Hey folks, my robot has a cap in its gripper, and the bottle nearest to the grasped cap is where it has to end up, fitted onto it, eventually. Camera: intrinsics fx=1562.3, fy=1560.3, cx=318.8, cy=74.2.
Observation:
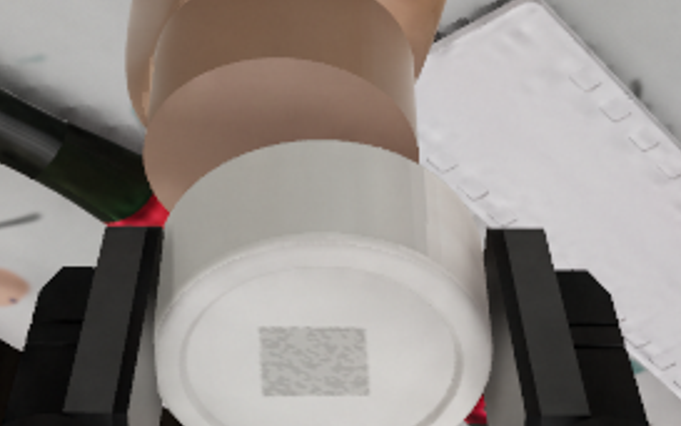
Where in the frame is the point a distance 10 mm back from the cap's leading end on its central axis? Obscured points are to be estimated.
(320, 320)
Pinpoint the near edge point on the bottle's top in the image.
(282, 57)
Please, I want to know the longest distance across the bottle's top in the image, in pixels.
276 px
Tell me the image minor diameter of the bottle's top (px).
196 px
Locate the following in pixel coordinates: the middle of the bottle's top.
(281, 163)
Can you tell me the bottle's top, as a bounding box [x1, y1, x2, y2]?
[143, 59, 419, 255]
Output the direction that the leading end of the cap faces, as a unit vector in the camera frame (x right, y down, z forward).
[0.00, -0.60, 0.80]
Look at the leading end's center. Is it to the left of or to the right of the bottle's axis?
right
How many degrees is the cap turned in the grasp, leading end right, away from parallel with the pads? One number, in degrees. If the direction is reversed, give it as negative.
0
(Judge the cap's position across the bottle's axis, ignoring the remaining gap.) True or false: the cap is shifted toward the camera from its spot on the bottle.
False
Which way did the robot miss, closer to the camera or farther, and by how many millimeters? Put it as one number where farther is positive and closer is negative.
+3.6 mm
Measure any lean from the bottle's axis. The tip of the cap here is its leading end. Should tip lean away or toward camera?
toward
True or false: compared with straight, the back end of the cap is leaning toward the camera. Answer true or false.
true
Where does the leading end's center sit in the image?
(320, 263)
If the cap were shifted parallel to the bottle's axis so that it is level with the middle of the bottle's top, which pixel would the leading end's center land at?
(320, 182)
